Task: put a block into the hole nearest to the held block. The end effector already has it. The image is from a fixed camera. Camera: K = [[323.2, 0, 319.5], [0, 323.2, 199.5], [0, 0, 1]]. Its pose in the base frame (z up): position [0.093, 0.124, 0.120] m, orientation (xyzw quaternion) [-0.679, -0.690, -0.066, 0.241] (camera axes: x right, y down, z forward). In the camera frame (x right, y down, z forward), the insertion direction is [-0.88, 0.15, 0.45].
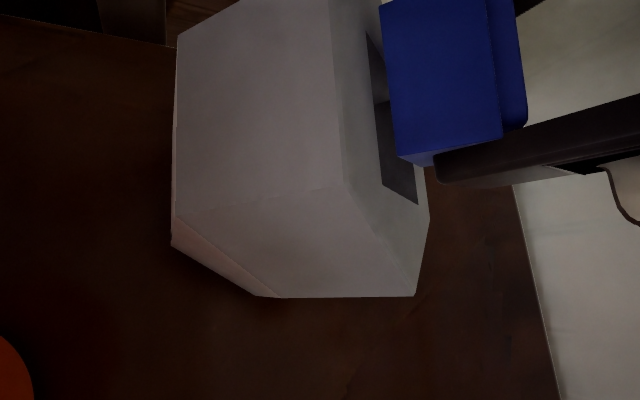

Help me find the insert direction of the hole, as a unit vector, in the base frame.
[0.00, -0.60, -0.80]
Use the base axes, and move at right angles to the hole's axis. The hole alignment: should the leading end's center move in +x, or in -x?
+x
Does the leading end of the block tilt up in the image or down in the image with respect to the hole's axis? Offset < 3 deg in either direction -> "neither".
neither
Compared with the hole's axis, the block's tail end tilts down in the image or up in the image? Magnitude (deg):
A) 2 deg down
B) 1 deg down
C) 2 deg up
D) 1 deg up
A
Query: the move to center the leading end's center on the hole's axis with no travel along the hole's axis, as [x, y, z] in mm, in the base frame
[6.7, 1.2, -0.9]
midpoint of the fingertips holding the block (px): (446, 99)
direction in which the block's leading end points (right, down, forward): [-0.90, 0.12, 0.43]
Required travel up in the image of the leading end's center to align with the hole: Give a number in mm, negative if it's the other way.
-6.6
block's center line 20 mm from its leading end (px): (493, 77)
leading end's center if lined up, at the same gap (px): (406, 127)
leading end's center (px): (402, 100)
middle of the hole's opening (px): (395, 130)
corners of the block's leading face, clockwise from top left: (377, 5), (406, 61), (420, 167), (396, 156)
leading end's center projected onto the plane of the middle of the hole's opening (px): (391, 103)
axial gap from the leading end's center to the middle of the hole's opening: 2.8 mm
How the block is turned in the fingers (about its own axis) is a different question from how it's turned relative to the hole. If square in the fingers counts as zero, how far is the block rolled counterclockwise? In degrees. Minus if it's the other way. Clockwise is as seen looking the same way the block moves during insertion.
7
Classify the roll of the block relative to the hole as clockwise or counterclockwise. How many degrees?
counterclockwise, 9 deg
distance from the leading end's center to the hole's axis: 6.9 mm
